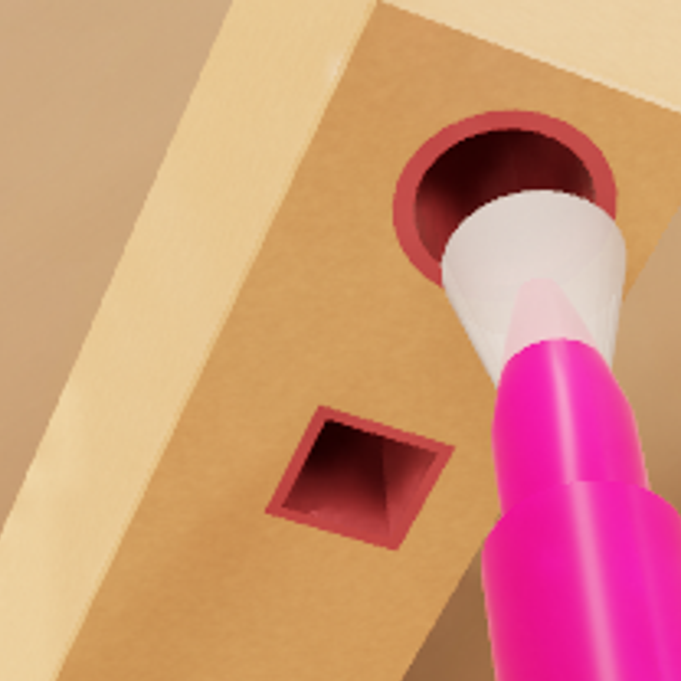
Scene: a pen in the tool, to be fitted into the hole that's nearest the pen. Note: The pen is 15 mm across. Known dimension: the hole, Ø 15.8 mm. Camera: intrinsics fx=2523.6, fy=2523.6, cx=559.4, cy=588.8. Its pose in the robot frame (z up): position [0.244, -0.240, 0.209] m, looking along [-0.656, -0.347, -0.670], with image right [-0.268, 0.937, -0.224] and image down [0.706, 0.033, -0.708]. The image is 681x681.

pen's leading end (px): (531, 250)
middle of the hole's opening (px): (505, 208)
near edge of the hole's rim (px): (490, 130)
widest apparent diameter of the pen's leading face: 173 px
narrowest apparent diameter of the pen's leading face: 135 px
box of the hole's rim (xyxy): [413, 128, 596, 284]
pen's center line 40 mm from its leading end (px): (594, 606)
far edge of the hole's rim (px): (518, 282)
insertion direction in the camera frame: [-0.11, -0.66, 0.74]
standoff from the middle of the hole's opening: 13.7 mm
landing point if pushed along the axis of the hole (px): (514, 159)
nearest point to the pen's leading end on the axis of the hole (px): (521, 300)

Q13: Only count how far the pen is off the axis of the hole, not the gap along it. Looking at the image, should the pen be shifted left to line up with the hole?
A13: Yes

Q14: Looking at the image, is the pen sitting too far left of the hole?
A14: No

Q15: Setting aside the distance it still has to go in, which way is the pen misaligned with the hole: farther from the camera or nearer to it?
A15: Nearer

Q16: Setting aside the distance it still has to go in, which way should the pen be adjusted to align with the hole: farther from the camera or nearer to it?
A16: Farther

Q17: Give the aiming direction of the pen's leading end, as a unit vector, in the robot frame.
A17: [-0.93, -0.37, 0.07]

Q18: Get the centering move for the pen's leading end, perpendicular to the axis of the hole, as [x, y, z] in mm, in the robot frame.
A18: [0.7, -1.8, -4.5]

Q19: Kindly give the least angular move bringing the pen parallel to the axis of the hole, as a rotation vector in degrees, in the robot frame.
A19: [2, -4, 1]

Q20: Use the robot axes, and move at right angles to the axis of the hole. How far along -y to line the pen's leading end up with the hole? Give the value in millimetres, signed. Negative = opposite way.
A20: 1.8

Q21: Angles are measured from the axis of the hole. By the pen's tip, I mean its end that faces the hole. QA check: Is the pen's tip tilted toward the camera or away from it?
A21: The tip is tilted 4.2° toward the camera.

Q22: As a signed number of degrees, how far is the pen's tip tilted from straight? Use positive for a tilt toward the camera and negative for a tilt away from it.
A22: +4.2°
